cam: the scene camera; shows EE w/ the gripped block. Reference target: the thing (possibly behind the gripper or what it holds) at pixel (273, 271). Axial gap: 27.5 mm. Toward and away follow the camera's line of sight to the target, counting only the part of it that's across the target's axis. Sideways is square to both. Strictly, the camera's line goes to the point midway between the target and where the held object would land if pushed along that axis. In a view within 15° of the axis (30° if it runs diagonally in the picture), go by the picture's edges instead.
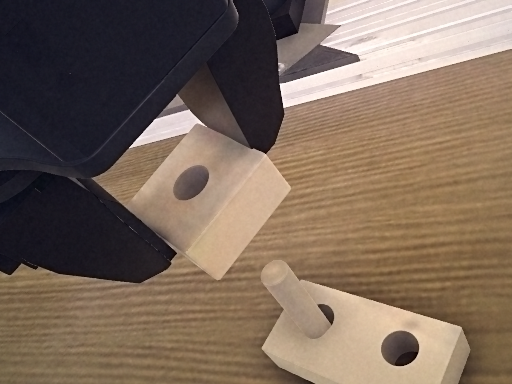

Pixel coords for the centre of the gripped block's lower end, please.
(222, 213)

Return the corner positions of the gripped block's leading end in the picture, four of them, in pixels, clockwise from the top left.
(224, 154), (293, 187), (219, 284), (157, 236)

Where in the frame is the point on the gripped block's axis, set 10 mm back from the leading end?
(202, 192)

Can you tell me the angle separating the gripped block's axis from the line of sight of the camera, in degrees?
46 degrees

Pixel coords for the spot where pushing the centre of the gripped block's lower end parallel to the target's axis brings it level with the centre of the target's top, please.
(266, 269)

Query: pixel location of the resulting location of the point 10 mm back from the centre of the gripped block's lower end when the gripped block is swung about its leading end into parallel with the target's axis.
(203, 189)

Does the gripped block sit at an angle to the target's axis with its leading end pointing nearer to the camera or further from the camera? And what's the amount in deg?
Further, 5 degrees

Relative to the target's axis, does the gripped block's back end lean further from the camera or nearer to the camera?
Nearer

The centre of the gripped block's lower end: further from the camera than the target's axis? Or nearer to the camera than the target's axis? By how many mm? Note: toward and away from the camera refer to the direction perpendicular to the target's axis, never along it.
Further, 2.3 mm

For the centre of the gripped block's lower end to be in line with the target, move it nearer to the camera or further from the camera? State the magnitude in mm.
Nearer, 2.3 mm

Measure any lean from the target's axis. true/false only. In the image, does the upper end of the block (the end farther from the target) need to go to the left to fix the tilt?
false

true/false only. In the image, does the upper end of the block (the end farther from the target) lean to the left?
true

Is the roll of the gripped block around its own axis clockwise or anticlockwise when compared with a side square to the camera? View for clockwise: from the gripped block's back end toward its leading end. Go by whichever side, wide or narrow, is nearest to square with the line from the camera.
Anticlockwise
